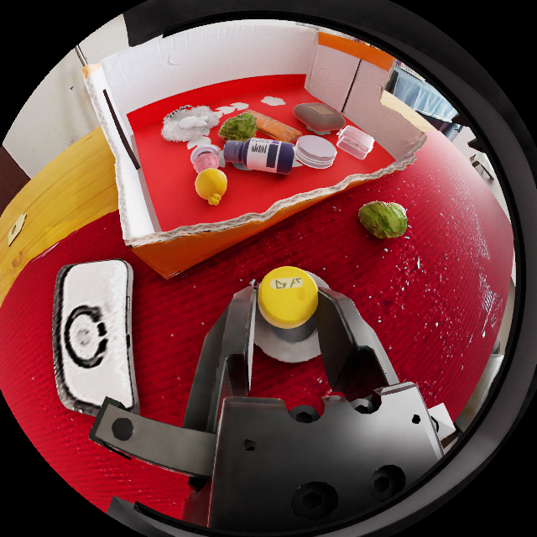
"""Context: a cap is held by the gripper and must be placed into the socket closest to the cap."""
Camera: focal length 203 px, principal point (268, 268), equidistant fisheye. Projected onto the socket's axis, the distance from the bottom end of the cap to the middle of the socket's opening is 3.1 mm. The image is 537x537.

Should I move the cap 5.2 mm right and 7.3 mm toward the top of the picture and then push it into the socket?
Not yet. That move goes the wrong way. Swing the cap's rear end 2.8° right and 6.6° toward the bottom of the picture, pivoting on its leading end. Move the cap 5.2 mm right and 7.3 mm toward the bottom of the picture. Then slide it straight in.

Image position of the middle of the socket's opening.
(295, 314)

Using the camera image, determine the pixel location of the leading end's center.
(286, 300)

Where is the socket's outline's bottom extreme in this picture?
(295, 343)

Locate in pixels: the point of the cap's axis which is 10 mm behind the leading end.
(289, 294)

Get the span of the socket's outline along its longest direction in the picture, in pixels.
57 px

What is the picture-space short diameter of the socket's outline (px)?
56 px

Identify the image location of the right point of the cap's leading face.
(314, 300)

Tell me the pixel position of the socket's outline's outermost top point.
(294, 286)

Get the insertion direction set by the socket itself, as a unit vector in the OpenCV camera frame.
[-0.09, 0.34, 0.94]

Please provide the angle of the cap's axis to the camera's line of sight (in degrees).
18.8°

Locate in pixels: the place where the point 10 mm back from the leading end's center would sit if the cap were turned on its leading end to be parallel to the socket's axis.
(290, 296)

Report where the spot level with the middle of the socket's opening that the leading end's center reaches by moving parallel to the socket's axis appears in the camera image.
(285, 301)
